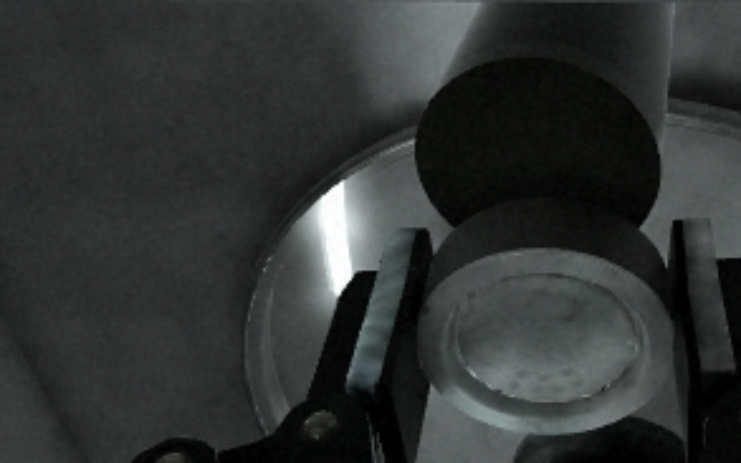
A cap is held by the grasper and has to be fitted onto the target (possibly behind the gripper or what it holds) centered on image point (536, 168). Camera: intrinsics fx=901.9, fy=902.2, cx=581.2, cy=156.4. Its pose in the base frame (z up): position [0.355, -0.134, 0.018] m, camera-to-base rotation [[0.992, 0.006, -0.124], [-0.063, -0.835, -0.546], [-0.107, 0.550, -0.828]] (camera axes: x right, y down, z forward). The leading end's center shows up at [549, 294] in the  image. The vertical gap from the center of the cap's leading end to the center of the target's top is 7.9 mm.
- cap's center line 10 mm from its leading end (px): [546, 337]
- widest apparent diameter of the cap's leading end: 242 px
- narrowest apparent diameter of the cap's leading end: 178 px
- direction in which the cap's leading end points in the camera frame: [0.01, -0.57, 0.82]
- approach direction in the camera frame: [0.11, -0.55, 0.83]
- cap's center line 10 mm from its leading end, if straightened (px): [540, 336]
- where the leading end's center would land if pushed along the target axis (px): [555, 263]
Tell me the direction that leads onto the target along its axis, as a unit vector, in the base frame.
[0.00, 0.00, -1.00]
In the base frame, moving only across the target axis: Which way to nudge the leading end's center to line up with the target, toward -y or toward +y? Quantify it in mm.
+y, 20 mm
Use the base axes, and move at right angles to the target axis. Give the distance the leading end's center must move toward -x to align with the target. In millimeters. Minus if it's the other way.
+1
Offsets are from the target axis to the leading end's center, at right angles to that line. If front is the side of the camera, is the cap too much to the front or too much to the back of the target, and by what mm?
Too much to the back, 19 mm.
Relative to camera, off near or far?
Far
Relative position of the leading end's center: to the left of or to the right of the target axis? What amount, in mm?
right, 7 mm
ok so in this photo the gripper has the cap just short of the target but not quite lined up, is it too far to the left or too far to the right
too far to the right
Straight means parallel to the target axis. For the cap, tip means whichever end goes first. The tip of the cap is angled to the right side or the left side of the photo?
It is angled to the left side.
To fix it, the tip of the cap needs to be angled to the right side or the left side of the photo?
It needs to be angled to the right side.
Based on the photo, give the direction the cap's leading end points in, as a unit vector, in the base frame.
[-0.10, 0.02, -0.99]
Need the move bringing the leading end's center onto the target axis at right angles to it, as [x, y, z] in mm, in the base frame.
[-1.5, 20.1, 0.0]
